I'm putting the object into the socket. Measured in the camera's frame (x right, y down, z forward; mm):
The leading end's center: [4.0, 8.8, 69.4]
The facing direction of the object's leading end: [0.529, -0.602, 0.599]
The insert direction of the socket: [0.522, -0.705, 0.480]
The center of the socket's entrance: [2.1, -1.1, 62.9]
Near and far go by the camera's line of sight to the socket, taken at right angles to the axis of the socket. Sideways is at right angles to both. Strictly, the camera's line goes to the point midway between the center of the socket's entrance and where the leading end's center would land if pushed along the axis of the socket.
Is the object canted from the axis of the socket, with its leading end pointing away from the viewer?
yes
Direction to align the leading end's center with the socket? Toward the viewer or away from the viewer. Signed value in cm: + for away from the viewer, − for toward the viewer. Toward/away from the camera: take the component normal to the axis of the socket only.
-0.95
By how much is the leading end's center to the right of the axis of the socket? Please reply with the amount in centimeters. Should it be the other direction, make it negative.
0.67
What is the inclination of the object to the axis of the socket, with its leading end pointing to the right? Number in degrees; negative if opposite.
3
